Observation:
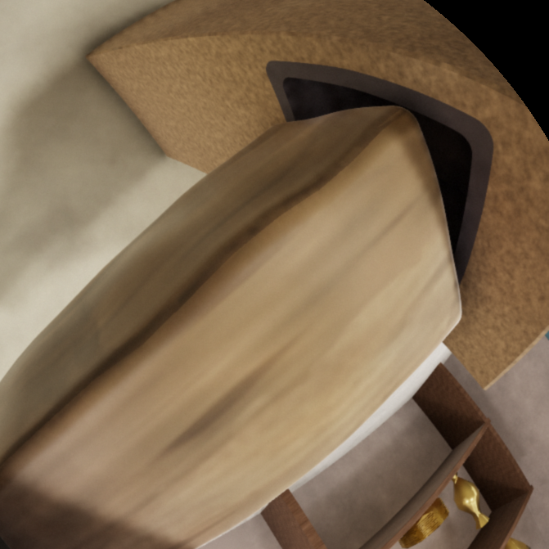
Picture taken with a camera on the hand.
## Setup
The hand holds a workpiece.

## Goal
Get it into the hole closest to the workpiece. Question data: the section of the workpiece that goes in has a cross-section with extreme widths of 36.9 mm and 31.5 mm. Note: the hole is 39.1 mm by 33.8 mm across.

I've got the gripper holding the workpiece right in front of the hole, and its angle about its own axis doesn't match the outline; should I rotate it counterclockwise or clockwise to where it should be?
Rotate it 23.0° clockwise.
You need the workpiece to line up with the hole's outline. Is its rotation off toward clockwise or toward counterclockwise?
It's off toward counterclockwise.
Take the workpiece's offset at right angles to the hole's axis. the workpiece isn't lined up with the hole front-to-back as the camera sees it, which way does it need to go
back, away from the camera
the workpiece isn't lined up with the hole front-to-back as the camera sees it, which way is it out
forward, toward the camera
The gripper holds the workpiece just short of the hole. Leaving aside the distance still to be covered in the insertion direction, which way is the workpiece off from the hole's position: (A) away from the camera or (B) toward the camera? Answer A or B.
B
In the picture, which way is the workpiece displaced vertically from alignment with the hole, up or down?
Down
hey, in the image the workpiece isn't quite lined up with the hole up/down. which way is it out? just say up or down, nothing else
down
